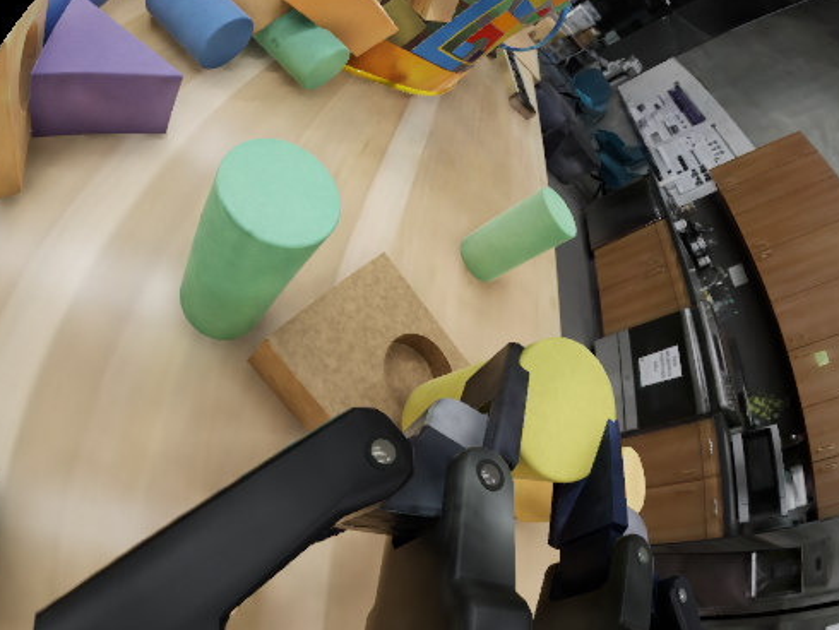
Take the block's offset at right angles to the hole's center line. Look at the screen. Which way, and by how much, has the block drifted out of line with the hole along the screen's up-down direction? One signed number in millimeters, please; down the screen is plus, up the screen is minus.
+22.5 mm
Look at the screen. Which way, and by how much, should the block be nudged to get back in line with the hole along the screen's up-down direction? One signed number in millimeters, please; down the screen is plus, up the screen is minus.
-22.5 mm
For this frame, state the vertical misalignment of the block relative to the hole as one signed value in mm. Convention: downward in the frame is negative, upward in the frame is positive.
-22.5 mm
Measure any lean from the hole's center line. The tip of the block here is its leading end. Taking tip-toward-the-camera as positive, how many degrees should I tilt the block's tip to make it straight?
18 degrees
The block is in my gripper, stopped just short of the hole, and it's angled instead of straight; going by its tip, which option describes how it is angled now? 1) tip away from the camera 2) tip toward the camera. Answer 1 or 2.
1
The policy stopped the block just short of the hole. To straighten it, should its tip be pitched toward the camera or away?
Its tip should be pitched toward the camera.
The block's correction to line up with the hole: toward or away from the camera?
Away
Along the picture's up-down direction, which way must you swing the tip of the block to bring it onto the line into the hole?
Downward
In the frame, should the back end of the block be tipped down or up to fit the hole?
up
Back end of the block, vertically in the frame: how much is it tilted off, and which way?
2°, down
